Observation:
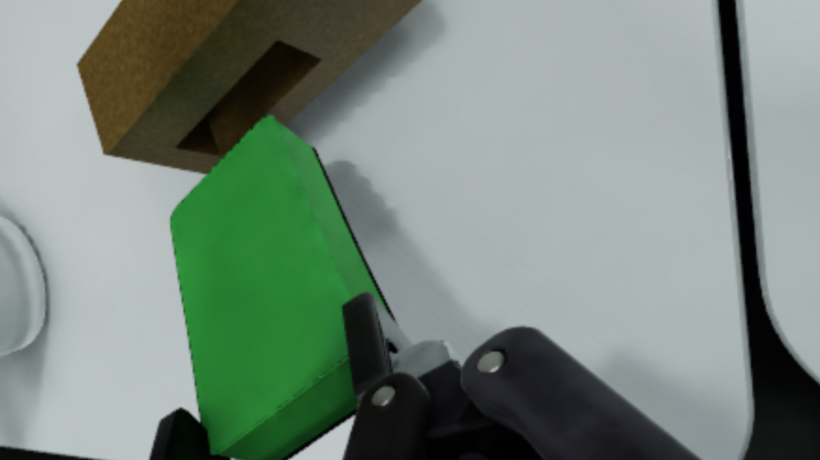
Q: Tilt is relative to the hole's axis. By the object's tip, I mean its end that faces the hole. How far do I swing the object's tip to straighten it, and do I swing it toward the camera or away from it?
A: 24°, toward the camera

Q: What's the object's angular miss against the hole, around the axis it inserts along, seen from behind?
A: 7 degrees clockwise

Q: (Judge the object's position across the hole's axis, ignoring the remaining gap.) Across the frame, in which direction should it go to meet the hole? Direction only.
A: right

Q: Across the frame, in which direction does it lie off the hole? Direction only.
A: left

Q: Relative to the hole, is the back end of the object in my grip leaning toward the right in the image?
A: No

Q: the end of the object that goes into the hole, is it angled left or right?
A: right

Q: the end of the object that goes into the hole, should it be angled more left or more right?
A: left

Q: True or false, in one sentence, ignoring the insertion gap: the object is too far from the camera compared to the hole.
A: True, it is too far from the camera.

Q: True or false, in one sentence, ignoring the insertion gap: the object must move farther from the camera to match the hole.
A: False, it must not move farther from the camera.

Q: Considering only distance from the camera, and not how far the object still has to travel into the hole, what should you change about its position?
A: Move it closer to the camera
